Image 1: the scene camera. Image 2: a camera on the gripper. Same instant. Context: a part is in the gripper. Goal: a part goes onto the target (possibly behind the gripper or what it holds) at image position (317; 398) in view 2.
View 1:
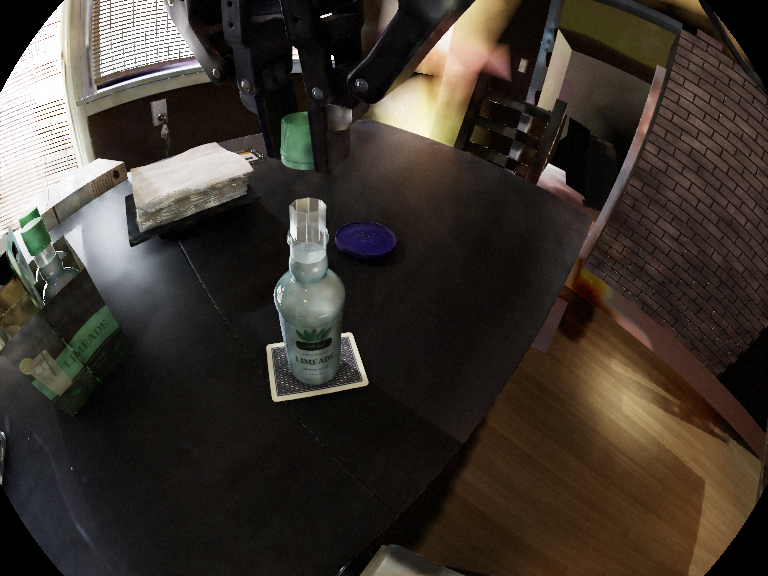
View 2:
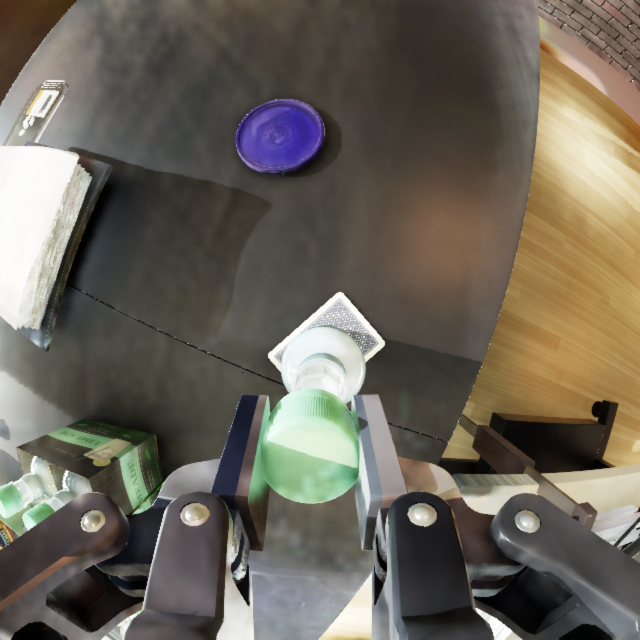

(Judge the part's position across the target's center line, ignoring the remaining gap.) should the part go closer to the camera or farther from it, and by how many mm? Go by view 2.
closer to the camera, 1.6 mm
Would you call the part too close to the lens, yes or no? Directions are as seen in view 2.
No
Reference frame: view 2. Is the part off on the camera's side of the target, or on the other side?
the other side
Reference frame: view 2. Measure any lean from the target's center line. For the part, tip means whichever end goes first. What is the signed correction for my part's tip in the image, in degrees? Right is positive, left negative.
4°
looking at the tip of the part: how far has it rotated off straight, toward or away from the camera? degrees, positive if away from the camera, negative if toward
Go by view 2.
-4°
